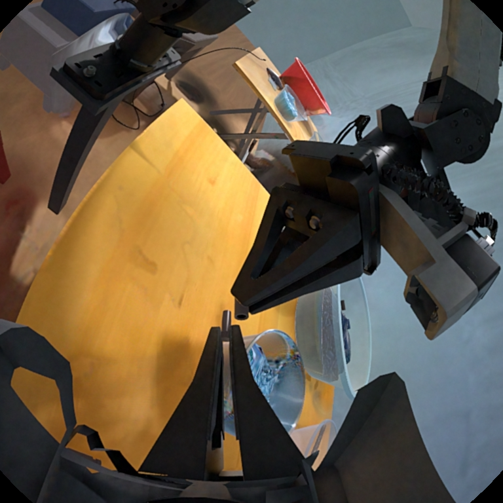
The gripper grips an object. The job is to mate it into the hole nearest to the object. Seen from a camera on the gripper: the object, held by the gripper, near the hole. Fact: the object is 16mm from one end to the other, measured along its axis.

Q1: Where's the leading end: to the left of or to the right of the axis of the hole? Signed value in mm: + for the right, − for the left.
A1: -8
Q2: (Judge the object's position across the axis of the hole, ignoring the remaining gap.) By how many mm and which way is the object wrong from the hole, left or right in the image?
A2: 8 mm left
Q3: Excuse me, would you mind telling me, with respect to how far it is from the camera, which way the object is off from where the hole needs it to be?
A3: Too near the camera
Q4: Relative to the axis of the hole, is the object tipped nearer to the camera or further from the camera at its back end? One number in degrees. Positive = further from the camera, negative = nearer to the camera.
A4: 4.0
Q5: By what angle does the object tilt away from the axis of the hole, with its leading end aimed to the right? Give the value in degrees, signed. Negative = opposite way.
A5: 0.1
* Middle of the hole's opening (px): (241, 317)
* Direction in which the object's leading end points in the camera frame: [-0.01, -0.74, 0.67]
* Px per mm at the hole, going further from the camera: 0.8
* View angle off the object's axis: 62.9°
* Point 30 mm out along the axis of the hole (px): (241, 366)
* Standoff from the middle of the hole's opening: 3 mm
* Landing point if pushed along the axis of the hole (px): (227, 306)
